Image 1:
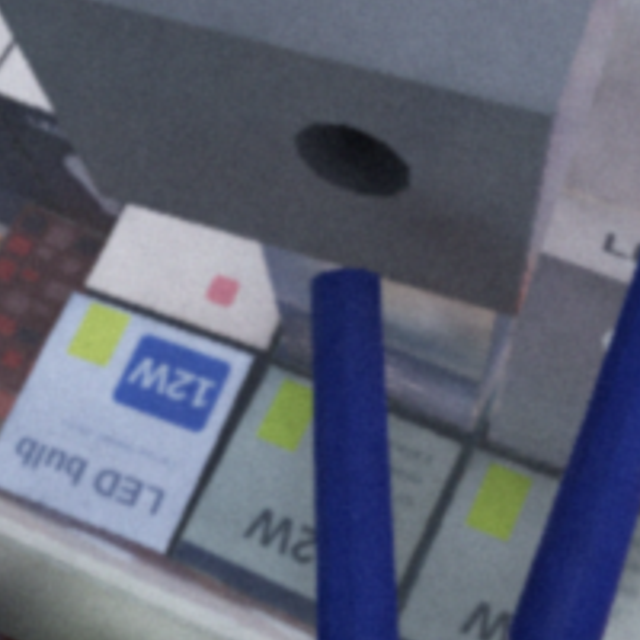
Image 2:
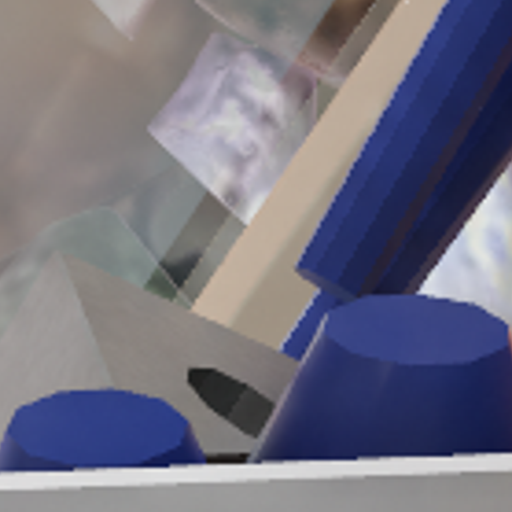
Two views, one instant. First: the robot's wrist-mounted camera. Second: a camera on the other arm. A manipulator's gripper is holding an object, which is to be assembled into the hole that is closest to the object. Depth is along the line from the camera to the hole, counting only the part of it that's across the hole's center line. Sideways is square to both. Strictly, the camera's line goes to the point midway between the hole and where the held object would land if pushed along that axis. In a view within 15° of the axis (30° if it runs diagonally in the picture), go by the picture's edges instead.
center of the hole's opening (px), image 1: x=352, y=161
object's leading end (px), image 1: x=346, y=280
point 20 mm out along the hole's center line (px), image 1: x=289, y=314
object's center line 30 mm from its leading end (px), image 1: x=355, y=550
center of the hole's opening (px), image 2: x=245, y=408
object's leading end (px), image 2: x=327, y=286
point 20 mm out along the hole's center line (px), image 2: x=360, y=237
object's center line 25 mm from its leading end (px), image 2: x=461, y=59
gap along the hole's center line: 13.3 mm
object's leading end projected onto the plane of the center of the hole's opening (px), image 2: x=253, y=397
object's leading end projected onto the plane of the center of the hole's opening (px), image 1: x=385, y=180

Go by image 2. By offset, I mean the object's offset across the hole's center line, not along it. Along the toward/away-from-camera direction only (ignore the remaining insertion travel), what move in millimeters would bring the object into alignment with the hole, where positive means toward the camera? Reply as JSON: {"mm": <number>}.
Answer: {"mm": 4.5}

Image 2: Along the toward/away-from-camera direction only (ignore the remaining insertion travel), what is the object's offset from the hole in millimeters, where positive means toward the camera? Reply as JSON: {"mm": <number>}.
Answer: {"mm": -4.5}

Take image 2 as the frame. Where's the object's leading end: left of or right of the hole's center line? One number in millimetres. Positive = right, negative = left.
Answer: 0.1

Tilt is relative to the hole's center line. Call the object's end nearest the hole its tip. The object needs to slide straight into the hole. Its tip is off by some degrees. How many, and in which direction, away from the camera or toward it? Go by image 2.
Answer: 22 degrees, toward the camera.

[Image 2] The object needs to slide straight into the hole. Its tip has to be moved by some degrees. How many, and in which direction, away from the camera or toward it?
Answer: 22 degrees, away from the camera.

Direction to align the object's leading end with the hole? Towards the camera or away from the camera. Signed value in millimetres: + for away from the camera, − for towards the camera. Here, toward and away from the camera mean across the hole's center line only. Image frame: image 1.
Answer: -1.0

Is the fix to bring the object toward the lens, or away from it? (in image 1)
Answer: Toward the lens, 1.0 mm.

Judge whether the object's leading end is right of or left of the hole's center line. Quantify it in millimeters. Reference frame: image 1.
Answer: right, 4.4 mm

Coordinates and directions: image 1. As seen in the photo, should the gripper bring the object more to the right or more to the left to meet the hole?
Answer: It should bring it more to the left.
